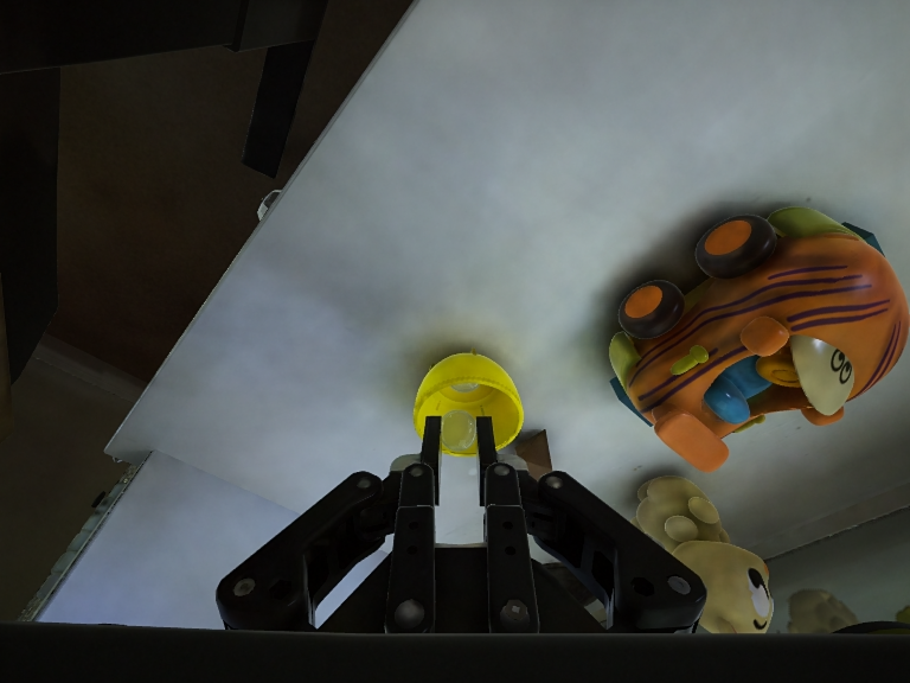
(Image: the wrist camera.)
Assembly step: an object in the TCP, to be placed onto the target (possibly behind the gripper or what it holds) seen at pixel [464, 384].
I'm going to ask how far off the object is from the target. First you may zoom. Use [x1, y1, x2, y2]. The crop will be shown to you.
[360, 320, 520, 480]
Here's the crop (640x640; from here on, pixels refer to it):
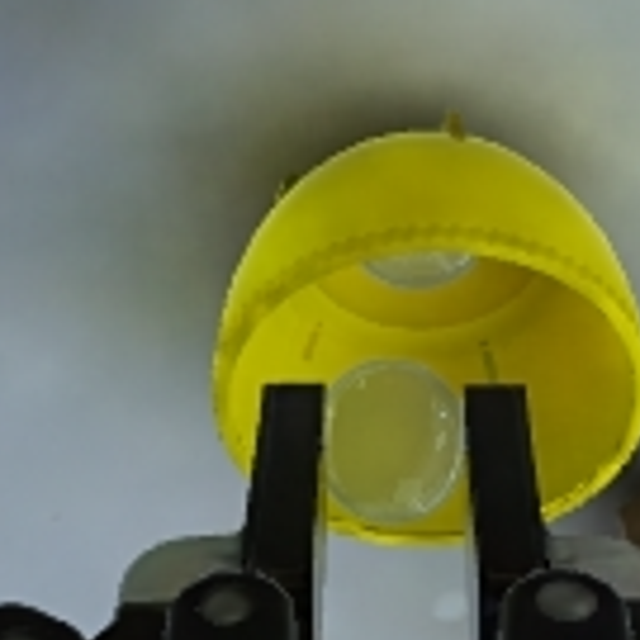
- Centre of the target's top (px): (418, 255)
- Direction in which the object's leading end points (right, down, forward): [-0.01, -0.17, 0.99]
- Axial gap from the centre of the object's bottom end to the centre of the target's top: 40 mm
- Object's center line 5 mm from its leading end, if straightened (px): (390, 465)
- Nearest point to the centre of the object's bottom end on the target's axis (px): (429, 469)
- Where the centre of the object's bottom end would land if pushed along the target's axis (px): (383, 221)
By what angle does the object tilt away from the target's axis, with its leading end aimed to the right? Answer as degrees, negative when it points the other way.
-1
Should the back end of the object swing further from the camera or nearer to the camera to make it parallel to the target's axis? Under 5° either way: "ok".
Further
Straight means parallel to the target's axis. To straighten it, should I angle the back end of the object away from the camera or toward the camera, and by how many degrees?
Away from the camera, 26 degrees
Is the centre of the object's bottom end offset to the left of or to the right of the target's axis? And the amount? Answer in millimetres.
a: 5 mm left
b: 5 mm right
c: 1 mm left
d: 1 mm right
a
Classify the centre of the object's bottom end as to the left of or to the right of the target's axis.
Left
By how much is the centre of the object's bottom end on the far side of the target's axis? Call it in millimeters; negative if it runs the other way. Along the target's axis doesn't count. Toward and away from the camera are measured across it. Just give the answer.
-7
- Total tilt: 26°
